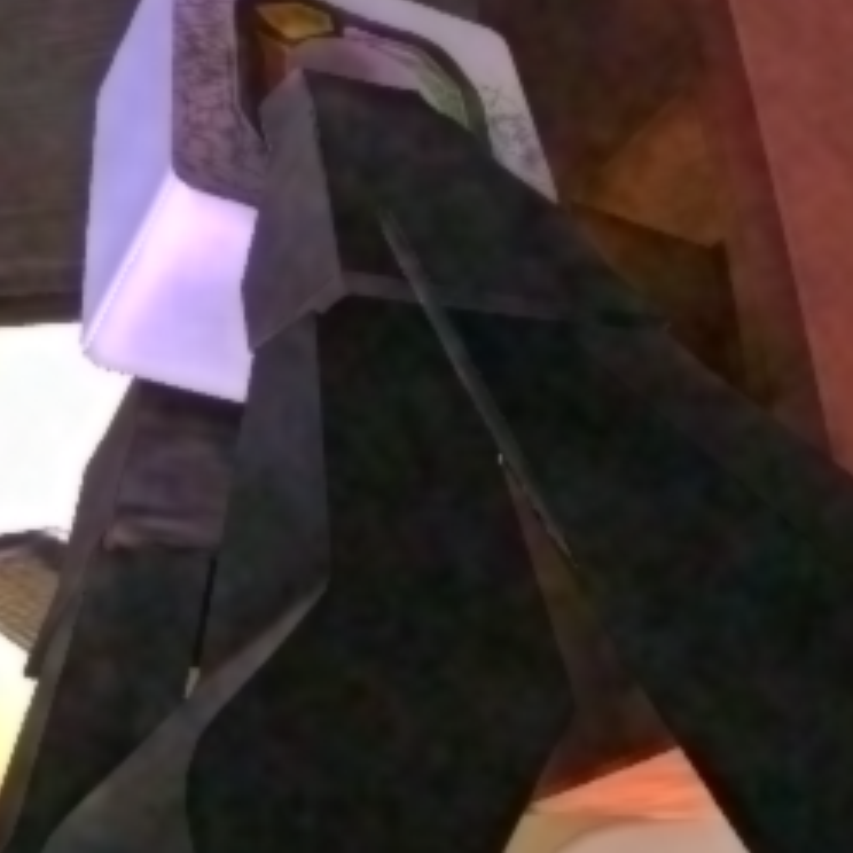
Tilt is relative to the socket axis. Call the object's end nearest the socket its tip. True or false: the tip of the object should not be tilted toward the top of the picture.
True
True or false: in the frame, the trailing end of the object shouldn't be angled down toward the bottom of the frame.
True
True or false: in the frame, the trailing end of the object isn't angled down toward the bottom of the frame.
False
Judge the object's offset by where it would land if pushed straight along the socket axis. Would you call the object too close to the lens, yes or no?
Yes
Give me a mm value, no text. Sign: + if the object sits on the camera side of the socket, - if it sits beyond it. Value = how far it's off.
2
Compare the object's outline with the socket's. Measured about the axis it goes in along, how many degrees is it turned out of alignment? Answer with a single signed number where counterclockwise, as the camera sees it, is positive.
+12 degrees
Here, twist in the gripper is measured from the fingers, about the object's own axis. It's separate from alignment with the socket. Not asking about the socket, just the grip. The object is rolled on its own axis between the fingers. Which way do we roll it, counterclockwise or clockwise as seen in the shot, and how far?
Clockwise, 6°
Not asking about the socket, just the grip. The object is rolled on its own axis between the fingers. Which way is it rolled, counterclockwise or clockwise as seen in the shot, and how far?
Counterclockwise, 6°
